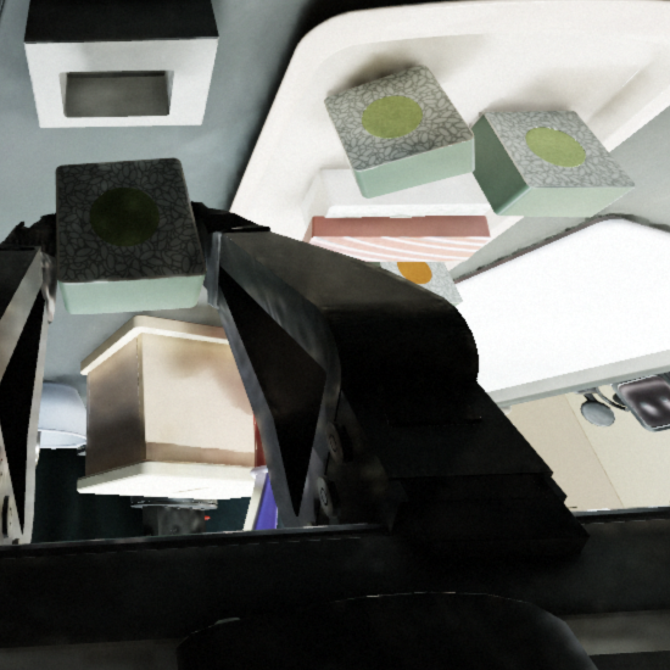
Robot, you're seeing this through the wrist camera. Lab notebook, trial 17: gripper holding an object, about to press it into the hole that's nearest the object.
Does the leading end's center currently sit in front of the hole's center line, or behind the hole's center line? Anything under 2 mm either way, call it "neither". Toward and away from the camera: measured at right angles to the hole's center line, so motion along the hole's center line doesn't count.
Behind
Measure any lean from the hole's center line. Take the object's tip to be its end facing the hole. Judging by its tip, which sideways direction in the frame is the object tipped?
Left
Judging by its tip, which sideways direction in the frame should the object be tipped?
Right
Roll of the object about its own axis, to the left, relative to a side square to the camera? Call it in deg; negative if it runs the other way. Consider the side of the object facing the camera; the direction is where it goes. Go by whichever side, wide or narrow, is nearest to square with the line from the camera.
-2
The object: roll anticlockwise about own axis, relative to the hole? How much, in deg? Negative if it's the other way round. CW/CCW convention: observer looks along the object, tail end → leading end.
1
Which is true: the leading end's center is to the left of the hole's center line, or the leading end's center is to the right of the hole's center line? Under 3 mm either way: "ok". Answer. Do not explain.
ok
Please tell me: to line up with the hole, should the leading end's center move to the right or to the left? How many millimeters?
0.1 mm right
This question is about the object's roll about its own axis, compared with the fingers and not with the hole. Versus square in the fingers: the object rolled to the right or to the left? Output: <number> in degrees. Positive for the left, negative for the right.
1
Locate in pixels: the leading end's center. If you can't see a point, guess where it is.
(118, 179)
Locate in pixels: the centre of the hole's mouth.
(116, 95)
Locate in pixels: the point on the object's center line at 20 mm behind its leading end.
(123, 237)
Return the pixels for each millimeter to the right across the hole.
2.9
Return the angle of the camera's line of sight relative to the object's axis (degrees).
55
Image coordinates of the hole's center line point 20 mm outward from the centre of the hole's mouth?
(117, 139)
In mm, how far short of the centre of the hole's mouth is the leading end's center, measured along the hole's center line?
34.1 mm
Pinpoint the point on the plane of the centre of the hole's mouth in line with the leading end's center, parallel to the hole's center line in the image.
(116, 100)
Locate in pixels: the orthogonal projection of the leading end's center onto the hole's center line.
(118, 175)
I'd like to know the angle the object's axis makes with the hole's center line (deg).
3
